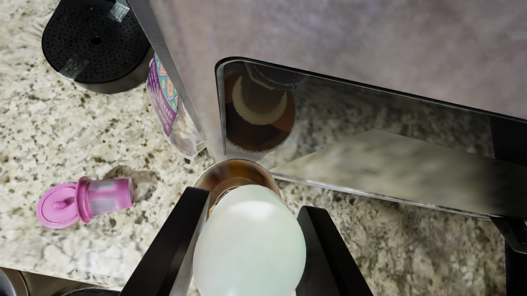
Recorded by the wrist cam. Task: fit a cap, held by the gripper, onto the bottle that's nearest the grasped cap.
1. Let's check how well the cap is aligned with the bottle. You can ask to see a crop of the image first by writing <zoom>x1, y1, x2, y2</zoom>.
<zoom>190, 146, 340, 296</zoom>
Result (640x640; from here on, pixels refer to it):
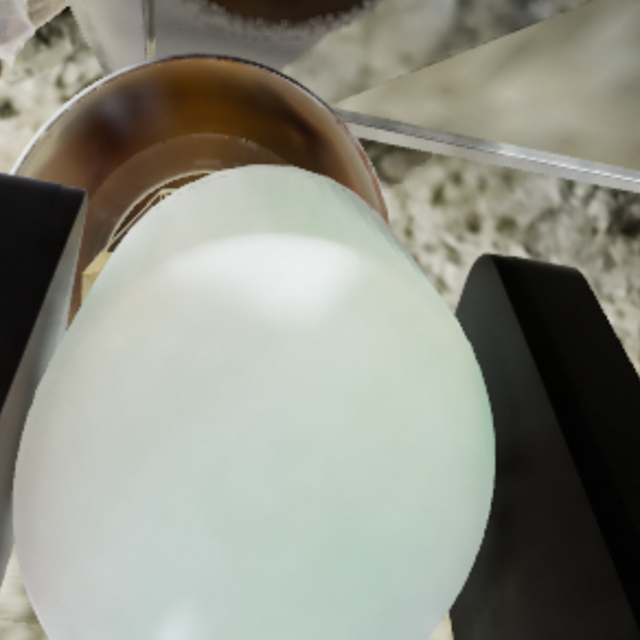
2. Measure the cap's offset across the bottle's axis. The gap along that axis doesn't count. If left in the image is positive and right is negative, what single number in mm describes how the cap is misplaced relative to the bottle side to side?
-3.5 mm
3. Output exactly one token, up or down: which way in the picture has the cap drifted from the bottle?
down
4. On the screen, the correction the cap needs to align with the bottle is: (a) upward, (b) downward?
(a) upward
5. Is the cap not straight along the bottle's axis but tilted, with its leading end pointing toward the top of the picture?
yes
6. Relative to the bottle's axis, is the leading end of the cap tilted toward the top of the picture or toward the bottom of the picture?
up
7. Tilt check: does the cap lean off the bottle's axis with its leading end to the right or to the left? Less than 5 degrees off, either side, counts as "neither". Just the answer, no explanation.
neither
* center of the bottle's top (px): [214, 322]
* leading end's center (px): [255, 338]
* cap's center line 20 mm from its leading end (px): [273, 435]
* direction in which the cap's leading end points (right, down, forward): [-0.13, 0.06, 0.99]
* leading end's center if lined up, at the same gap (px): [216, 329]
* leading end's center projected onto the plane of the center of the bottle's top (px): [251, 330]
